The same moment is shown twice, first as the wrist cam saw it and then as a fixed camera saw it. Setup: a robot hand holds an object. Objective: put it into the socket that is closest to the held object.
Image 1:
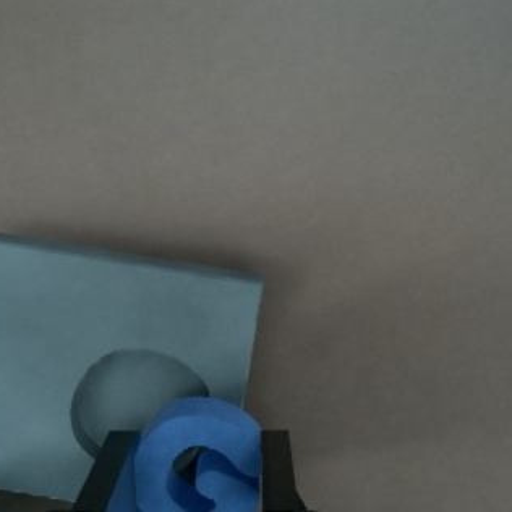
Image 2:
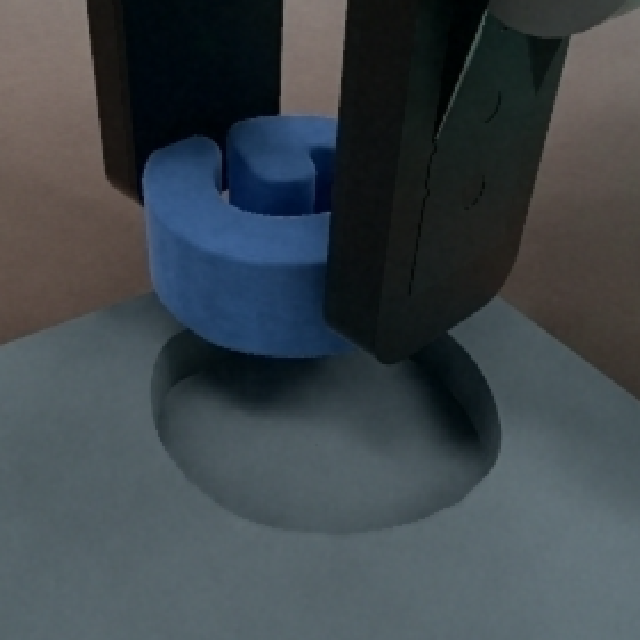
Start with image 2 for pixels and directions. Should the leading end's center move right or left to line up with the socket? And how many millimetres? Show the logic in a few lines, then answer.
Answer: Leading end at (285, 272), socket at (319, 397)
Gap along the axis ≈ 2.4 mm
Pushed straight in, it lands at (285, 288)
Its miss has a component of 39.0 px left
Scale that way ≈ 9.17 px/mm
Offset = 39.0 / 9.17 = 4.3 mm
So: 4.3 mm right
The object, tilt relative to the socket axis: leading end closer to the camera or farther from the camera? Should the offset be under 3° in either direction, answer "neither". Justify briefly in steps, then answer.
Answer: Leading end at (285, 272)
10 mm back along its center line: (287, 196)
If it were straight, that would be at (287, 197)
The difference has a component of 1.0 px farther from the camera
At about 4.93 px/mm, that's 1.0 / 4.93 = 0.2 mm
Its tail end leans asin(0.2 / 10) = 1° that way, so its leading end points closer to the camera
So: neither
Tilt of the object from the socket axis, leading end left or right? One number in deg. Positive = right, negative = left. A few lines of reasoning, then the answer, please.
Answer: Leading end at (285, 272)
10 mm back along its center line: (287, 196)
If it were straight, that would be at (287, 197)
The difference has a component of 0.6 px right
At about 9.29 px/mm, that's 0.6 / 9.29 = 0.1 mm
Its tail end leans asin(0.1 / 10) = 1° that way, so its leading end points left
So: -1
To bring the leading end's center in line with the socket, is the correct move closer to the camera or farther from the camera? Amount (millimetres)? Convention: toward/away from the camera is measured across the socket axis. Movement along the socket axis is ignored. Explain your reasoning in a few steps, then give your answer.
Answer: Image 2: leading end at (285, 272), socket at (319, 397)
Image 1: leading end at (201, 453), socket at (140, 412)
Let g be the gap along the axis, d the offset away from image 2's camera, and s the offset to the right in image 2
s ≈ -4.3 mm
In image 2 it looks 14.1 mm out along the axis: 0.72 g + 0.7 d + 0.02 s = 14.1
In image 1 it looks 18.2 mm across the axis (right is positive): 0.94 d - 0.35 s = 18.2
Solving: g = 2.4 mm, d = 17.8 mm
So: 17.8 mm closer
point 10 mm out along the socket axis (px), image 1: (132, 428)
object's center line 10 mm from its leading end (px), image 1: (198, 472)
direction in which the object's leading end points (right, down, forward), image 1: [0.05, -0.17, 0.98]
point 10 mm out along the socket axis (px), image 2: (324, 321)
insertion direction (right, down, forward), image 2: [0.00, 0.75, 0.66]
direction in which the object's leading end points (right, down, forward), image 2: [-0.01, 0.76, 0.65]
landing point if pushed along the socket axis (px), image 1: (202, 448)
